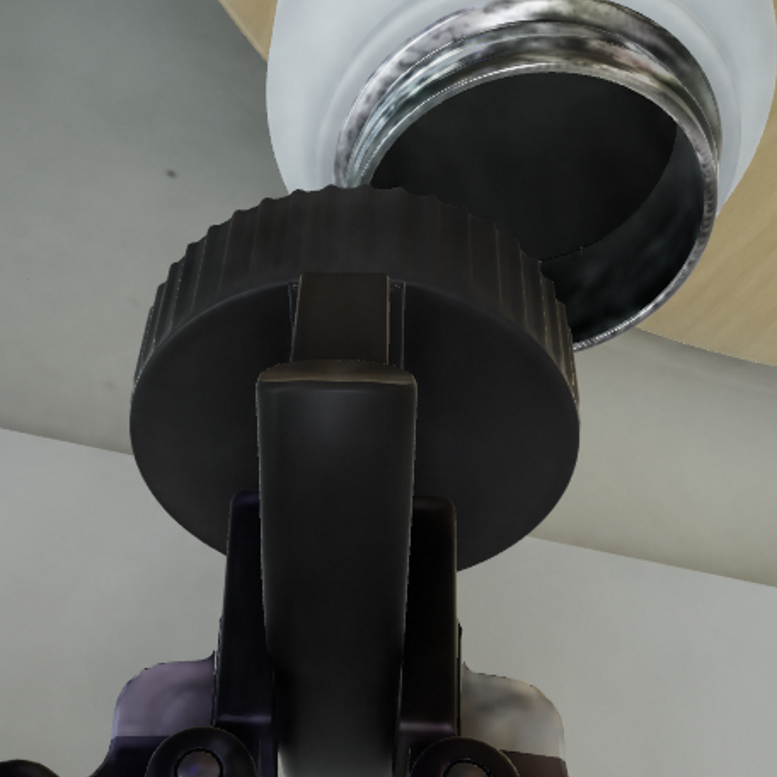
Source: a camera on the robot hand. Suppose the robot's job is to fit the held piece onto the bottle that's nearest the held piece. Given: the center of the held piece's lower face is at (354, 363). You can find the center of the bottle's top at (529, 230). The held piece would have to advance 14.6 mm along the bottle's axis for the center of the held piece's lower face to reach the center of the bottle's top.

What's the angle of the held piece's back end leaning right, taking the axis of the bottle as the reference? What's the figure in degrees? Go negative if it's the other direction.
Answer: 0
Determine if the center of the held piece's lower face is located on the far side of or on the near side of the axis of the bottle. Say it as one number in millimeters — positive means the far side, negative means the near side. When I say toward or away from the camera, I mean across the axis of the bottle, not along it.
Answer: 13
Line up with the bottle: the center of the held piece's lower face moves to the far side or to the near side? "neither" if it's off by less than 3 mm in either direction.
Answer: near side
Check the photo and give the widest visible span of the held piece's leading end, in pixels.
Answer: 425 px
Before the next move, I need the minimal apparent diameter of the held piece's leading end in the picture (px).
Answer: 318 px
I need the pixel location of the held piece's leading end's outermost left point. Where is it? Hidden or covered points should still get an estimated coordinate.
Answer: (149, 372)
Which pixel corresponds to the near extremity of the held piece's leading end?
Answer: (333, 182)
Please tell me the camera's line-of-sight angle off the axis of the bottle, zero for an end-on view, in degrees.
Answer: 36 degrees
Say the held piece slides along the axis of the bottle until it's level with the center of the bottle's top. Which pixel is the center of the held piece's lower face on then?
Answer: (357, 305)
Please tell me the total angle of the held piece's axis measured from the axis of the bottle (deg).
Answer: 0 degrees
